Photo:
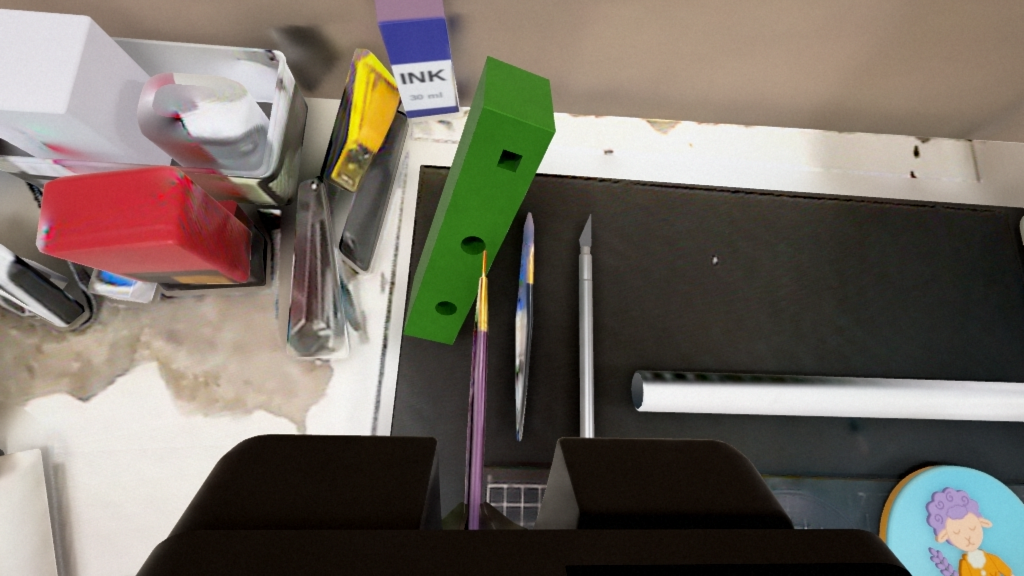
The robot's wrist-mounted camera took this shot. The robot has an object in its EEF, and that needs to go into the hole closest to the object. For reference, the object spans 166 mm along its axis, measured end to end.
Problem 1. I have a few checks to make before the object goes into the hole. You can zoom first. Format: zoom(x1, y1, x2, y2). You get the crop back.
zoom(410, 200, 520, 310)
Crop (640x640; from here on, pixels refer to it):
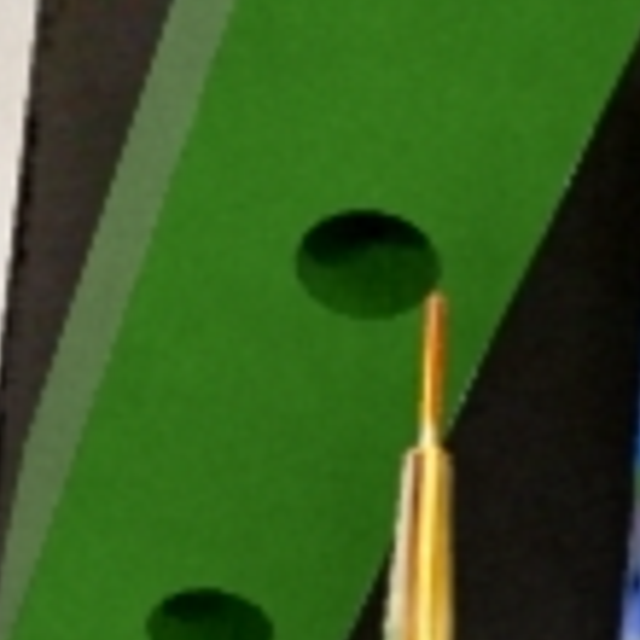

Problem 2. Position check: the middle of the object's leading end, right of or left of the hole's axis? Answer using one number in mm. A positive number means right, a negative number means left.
+5

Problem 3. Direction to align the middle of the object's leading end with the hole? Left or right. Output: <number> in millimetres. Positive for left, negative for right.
+5
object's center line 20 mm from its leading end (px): [425, 543]
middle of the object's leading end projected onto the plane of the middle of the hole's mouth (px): [439, 239]
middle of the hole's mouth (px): [367, 265]

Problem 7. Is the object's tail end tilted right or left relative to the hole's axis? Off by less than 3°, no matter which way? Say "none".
none

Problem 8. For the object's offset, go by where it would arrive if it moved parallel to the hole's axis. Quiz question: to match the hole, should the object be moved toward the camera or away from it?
Away from it

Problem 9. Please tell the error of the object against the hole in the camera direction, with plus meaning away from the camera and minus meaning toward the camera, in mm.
-3 mm

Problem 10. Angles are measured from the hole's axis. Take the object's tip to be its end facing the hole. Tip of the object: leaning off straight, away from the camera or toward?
Toward
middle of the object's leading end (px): [436, 299]
